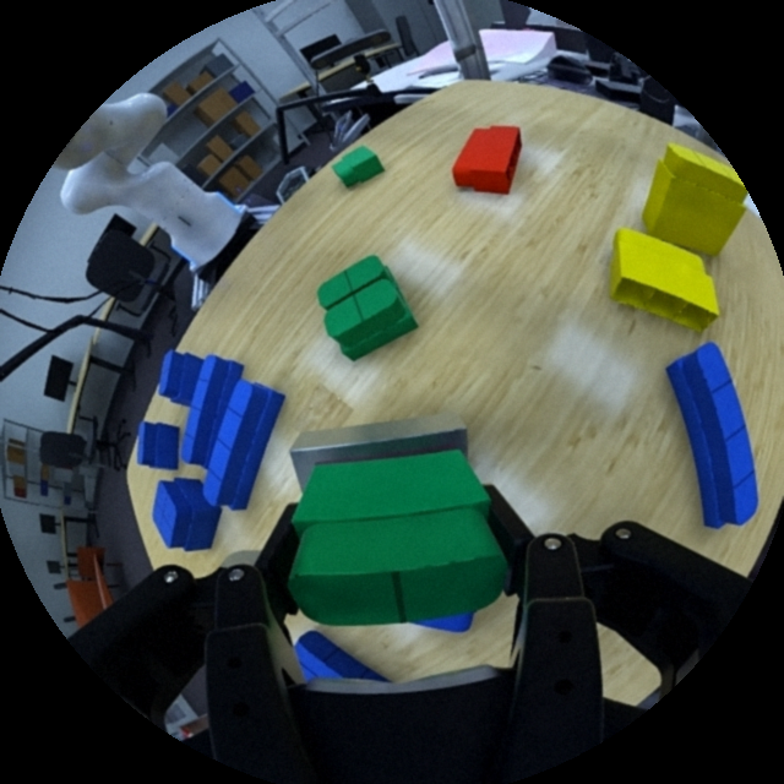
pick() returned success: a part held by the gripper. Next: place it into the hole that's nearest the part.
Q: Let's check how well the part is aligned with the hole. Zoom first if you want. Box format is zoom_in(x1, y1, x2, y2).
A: zoom_in(280, 350, 570, 640)
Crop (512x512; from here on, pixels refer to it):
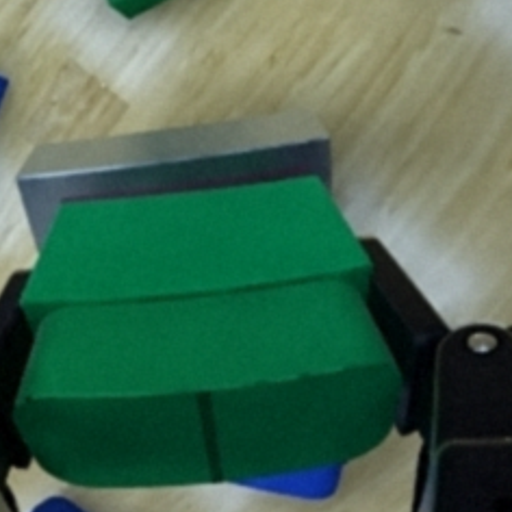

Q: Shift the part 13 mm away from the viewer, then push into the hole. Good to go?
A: Yes. It's already straight, so go ahead.

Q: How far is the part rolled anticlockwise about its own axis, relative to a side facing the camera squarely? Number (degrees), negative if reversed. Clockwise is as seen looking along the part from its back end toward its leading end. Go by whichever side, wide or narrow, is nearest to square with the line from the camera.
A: 2.5

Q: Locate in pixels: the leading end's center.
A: (195, 246)

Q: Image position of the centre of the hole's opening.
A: (193, 237)

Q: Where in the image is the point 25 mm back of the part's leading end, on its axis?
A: (200, 311)

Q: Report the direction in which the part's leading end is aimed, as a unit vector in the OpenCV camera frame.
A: [-0.04, -0.23, 0.97]

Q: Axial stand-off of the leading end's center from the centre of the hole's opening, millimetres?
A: 25 mm

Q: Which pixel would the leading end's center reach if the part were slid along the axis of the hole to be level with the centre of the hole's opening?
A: (191, 199)
